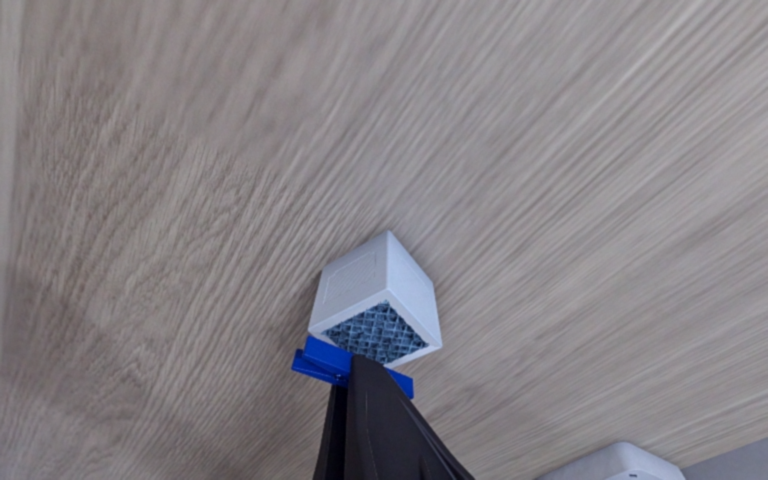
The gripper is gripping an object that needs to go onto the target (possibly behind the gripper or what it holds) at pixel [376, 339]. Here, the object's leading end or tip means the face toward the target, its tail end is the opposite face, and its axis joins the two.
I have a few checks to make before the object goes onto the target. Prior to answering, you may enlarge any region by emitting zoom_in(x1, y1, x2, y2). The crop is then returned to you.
zoom_in(200, 170, 510, 480)
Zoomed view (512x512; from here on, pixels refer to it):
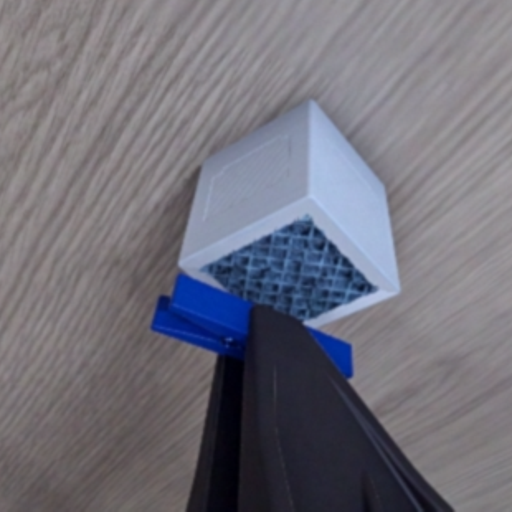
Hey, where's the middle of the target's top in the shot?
(290, 279)
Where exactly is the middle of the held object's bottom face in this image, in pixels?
(260, 319)
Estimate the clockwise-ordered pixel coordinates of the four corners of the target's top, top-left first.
(173, 264), (311, 193), (403, 293), (274, 347)
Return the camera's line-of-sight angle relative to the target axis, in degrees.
50°
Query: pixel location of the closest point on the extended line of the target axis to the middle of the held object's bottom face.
(288, 320)
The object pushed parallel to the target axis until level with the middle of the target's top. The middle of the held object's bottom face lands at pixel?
(264, 277)
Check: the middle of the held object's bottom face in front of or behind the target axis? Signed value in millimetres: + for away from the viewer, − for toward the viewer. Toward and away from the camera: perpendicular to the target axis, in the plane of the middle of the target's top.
0.0
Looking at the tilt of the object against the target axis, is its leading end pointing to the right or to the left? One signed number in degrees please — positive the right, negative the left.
0
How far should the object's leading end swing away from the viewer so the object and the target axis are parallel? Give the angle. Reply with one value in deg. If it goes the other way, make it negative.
3
